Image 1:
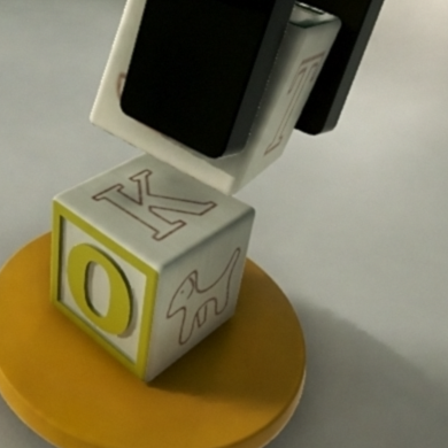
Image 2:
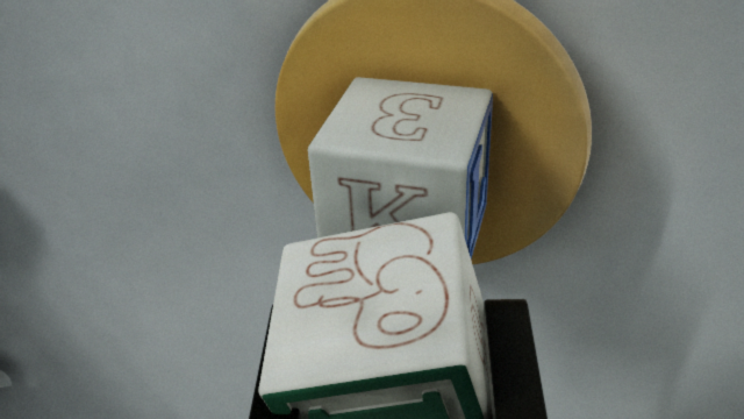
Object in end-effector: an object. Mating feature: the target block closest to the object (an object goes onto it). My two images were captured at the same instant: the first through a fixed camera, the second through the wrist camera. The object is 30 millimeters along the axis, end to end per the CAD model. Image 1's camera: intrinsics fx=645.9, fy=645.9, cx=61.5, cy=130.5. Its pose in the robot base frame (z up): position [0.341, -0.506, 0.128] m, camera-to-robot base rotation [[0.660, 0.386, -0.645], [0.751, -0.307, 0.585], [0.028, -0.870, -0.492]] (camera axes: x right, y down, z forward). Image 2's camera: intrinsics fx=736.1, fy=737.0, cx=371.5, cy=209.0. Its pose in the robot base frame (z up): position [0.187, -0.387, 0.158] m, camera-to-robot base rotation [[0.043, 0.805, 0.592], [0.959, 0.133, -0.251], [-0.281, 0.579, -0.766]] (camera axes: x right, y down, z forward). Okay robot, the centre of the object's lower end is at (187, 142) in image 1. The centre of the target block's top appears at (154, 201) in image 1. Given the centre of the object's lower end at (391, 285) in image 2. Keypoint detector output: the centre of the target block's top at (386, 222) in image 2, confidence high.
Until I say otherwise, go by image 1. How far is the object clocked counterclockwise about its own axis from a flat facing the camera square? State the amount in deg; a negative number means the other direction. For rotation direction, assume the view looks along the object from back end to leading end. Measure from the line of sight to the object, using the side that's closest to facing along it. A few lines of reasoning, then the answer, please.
Across its leading end, its midline runs from (123, 109) to (258, 178)
Square to the camera, that would run from (115, 114) to (262, 171)
So it's rolled about 16° clockwise
=> -16

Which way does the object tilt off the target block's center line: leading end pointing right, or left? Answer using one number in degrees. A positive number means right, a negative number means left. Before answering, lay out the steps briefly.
Leading end at (187, 142)
10 mm back along its center line: (205, 96)
If it were straight, that would be at (194, 96)
The difference has a component of 11.8 px right
At about 5.4 px/mm, that's 11.8 / 5.4 = 2.2 mm
Its back end leans asin(2.2 / 10) = 13° that way, so its leading end points left
=> -13

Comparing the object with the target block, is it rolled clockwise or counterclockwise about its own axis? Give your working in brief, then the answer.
Across its leading end, its midline runs from (123, 109) to (258, 178)
Matched to the target block, that would run from (132, 107) to (251, 181)
So it's rolled about 13° counterclockwise
=> counterclockwise

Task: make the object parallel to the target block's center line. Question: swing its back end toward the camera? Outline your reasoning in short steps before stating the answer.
Leading end at (187, 142)
10 mm back along its center line: (205, 96)
If it were straight, that would be at (194, 96)
The difference has a component of 3.3 px away from the camera
At about 2.28 px/mm, that's 3.3 / 2.28 = 1.4 mm
Its back end leans asin(1.4 / 10) = 8° that way, so its leading end points toward the camera
=> yes

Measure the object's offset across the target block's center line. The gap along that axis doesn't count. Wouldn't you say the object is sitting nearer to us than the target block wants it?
No

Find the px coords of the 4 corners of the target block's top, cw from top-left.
(49, 195), (148, 147), (259, 207), (161, 272)

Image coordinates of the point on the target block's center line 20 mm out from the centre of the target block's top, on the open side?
(164, 115)

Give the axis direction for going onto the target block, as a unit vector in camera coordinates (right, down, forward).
[-0.03, 0.87, 0.49]

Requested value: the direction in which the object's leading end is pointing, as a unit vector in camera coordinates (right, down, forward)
[-0.27, 0.88, 0.39]

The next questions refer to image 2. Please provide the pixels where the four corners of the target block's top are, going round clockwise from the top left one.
(304, 146), (468, 165), (463, 294), (318, 270)

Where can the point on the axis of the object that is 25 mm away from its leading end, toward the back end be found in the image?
(389, 406)

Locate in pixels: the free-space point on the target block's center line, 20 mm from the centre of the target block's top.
(355, 292)

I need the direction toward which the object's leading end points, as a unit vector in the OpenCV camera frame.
[0.03, -0.66, 0.75]

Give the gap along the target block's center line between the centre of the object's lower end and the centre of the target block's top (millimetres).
13.7 mm

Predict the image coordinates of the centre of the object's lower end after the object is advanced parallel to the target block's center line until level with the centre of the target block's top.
(409, 238)

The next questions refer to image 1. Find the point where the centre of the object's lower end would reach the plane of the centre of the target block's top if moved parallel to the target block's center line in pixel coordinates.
(179, 199)

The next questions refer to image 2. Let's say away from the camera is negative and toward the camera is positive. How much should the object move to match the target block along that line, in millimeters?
+1.3 mm

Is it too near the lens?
No
